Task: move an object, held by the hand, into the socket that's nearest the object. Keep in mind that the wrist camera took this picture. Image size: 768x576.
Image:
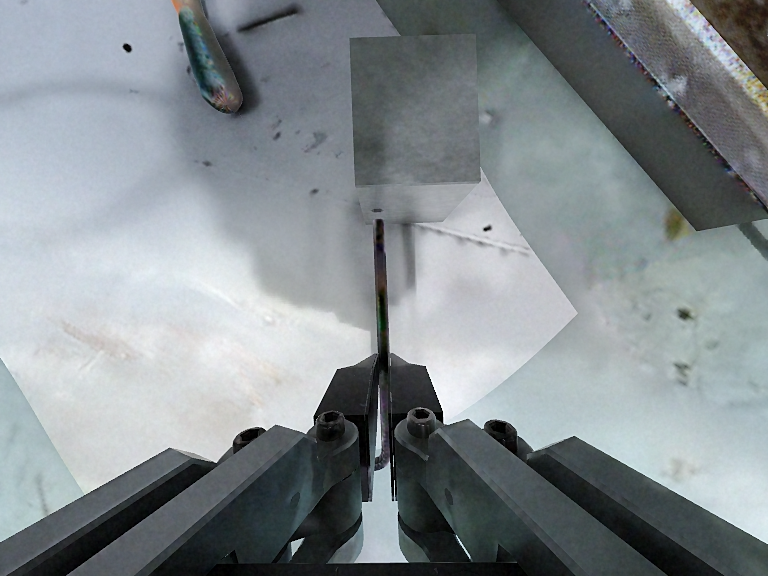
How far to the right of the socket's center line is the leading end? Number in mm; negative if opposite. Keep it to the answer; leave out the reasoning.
0
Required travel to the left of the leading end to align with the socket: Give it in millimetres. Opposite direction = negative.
0
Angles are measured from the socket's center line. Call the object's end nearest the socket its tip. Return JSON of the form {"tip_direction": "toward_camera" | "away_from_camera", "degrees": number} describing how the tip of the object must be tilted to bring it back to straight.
{"tip_direction": "toward_camera", "degrees": 4}
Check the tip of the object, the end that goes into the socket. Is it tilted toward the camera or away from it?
Away from it
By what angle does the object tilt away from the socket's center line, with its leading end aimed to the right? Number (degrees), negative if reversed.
0
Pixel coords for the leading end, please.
(378, 220)
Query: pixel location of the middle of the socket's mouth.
(377, 210)
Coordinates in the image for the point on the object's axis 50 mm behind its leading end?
(382, 329)
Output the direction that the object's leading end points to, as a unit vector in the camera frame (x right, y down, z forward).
[-0.04, -1.00, 0.07]
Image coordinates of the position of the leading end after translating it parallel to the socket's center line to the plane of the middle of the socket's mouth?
(378, 211)
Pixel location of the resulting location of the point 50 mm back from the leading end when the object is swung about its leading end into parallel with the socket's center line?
(382, 328)
